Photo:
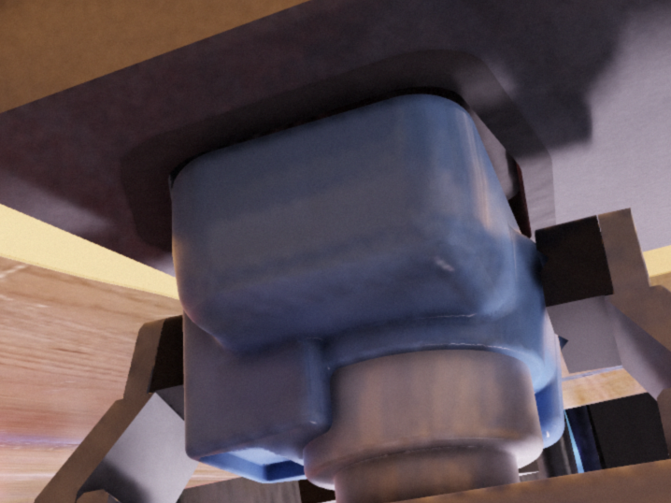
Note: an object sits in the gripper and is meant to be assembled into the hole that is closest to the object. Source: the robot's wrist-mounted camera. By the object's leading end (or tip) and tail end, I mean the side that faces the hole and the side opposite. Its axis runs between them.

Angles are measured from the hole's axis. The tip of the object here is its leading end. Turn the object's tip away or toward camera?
toward
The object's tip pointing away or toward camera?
away
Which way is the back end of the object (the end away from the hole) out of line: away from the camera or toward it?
Toward it
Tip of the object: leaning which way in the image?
Right
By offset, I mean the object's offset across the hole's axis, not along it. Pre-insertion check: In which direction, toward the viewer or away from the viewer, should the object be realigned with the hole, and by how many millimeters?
Away from the viewer, 5.6 mm
